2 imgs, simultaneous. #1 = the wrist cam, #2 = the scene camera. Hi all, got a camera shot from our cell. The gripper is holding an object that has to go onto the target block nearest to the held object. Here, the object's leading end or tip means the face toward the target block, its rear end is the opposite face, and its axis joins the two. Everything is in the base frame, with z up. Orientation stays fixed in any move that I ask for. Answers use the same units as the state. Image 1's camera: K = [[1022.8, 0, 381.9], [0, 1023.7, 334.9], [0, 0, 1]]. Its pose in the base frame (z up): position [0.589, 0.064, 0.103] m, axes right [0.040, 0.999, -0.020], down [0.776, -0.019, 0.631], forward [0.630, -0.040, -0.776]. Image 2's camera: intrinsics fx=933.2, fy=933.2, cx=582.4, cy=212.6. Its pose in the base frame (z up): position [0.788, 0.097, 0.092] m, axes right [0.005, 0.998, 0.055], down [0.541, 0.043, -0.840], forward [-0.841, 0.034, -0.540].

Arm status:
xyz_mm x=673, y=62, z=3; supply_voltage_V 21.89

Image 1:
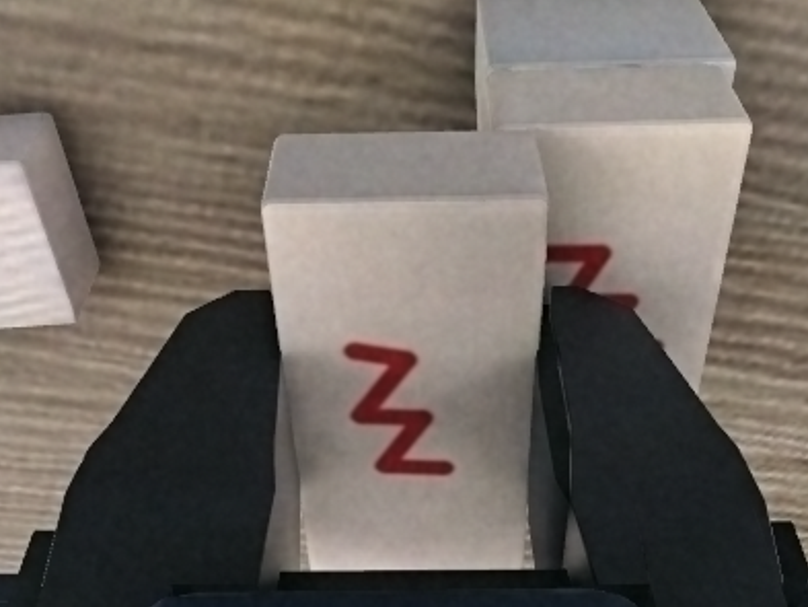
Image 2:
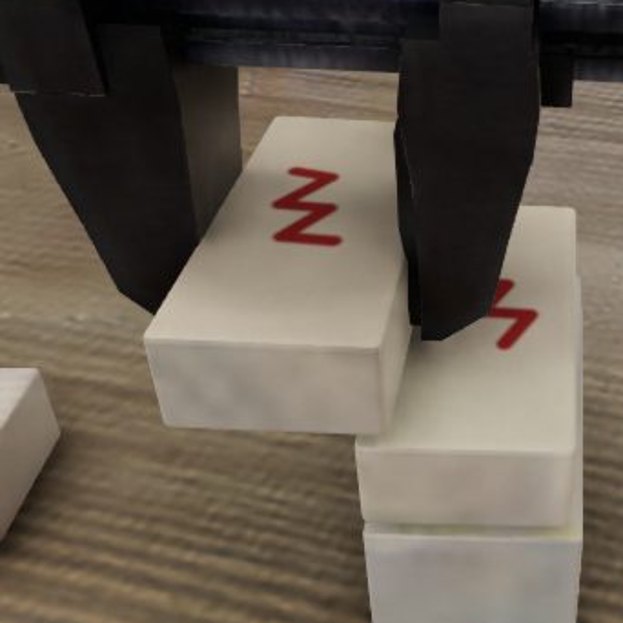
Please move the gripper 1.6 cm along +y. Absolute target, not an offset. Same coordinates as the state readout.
x=673, y=78, z=3
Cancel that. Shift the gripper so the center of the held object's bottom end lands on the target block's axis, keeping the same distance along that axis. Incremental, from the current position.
x=1, y=24, z=0
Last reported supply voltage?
21.89 V
